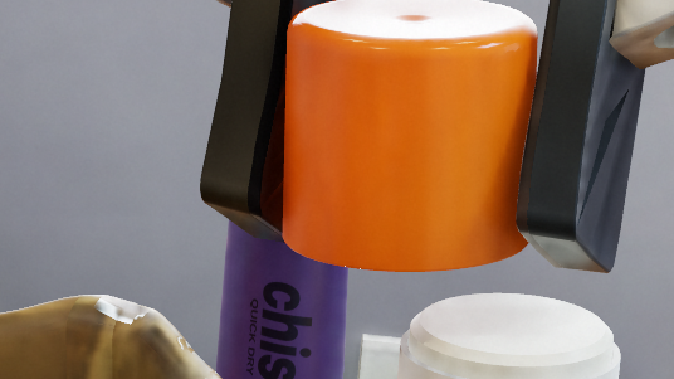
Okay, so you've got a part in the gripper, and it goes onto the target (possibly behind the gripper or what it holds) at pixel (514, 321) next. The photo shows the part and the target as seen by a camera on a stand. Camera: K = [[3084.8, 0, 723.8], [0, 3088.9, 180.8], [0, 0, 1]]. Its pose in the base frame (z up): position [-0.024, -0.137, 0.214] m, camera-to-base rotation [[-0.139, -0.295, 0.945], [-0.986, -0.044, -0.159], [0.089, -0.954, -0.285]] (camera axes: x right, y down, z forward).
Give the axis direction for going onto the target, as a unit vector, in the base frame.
[0.00, 0.00, -1.00]
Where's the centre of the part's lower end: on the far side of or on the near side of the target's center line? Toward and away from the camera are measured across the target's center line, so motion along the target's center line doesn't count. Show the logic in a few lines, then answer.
Bottom at (407, 238), target at (514, 321)
Gap along the axis ≈ 8.2 mm
Pushed straight on, it lands at (402, 307)
Its miss has a component of 6.5 px to the far side
Scale that way ≈ 2.97 px/mm
Offset = 6.5 / 2.97 = 2.2 mm
So: far side
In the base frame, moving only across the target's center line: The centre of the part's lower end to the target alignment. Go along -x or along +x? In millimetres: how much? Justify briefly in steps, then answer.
Move right ≈ 12.5 mm, along [-0.08, -1.00, 0.00]
Move to the far side ≈ -2.2 mm, along [1.00, -0.08, 0.00]
x: 12.5 × -0.08 + -2.2 × 1.0 = -3.2 mm
So: -x, 3.2 mm
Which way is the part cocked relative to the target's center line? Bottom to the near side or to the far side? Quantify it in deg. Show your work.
If it were straight, the part would be seen about 72° from end-on
It's seen about 74° from end-on
Its back end leans 74 - 72 = 2° to the far side, so its bottom points to the near side
So: near side, 2°
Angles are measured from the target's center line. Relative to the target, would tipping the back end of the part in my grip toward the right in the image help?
Yes
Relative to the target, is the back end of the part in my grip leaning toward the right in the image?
No
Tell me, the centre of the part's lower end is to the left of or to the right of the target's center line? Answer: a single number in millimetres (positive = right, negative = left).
-12.5
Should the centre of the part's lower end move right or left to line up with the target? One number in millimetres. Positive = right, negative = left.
12.5
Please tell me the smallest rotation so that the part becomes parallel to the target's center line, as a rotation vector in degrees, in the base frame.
[3, -2, 0]
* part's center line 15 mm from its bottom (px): (407, 107)
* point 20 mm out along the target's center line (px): (527, 150)
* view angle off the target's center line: 71°
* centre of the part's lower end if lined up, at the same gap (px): (519, 251)
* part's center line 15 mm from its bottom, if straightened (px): (415, 108)
